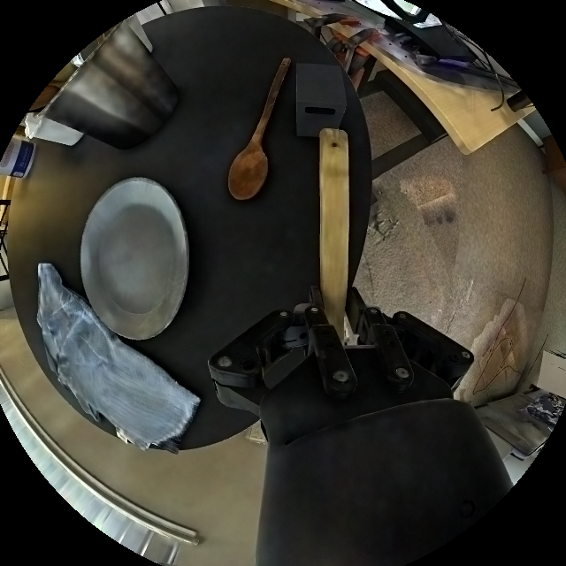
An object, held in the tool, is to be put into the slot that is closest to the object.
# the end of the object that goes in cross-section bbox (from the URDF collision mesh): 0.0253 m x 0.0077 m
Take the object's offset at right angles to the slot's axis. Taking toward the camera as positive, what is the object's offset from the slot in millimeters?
-5 mm
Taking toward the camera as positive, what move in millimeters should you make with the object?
5 mm
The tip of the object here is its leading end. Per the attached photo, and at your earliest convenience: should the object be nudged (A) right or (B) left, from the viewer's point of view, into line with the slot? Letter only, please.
B
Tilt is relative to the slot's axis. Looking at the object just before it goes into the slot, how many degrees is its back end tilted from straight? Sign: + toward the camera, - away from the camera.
+4°
